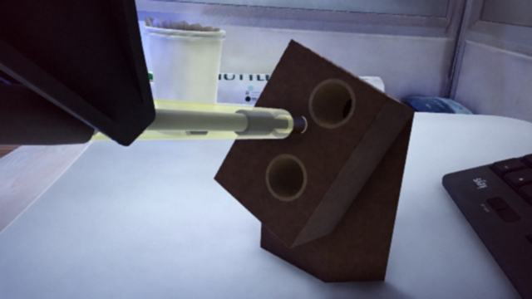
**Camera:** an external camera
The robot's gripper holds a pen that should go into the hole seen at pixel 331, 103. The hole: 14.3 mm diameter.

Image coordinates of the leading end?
[300, 124]
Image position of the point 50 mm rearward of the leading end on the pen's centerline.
[191, 120]
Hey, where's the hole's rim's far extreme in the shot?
[312, 99]
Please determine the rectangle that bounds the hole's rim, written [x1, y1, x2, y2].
[311, 82, 351, 124]
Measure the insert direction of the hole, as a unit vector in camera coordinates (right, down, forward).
[0.52, 0.03, 0.85]
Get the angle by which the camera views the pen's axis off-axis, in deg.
33°
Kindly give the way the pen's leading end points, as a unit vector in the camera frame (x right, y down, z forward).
[0.62, -0.03, 0.79]
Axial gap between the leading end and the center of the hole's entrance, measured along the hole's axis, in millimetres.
1 mm
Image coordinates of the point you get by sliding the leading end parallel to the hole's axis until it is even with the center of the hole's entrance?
[301, 124]
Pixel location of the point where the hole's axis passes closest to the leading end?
[329, 102]
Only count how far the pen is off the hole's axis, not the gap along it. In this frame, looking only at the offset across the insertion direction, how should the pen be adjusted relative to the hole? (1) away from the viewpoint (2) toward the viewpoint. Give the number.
2
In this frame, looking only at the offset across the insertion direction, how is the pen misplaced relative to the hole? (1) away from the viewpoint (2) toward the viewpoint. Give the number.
1
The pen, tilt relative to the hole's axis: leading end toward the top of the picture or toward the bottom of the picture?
Up
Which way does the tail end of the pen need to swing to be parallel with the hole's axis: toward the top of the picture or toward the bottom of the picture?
Up
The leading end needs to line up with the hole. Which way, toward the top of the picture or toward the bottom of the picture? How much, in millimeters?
Up, 10 mm
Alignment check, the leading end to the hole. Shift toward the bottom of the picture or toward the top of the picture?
Up
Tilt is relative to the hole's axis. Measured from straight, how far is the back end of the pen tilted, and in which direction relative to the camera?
5°, away from the camera
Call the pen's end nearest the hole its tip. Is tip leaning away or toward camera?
toward
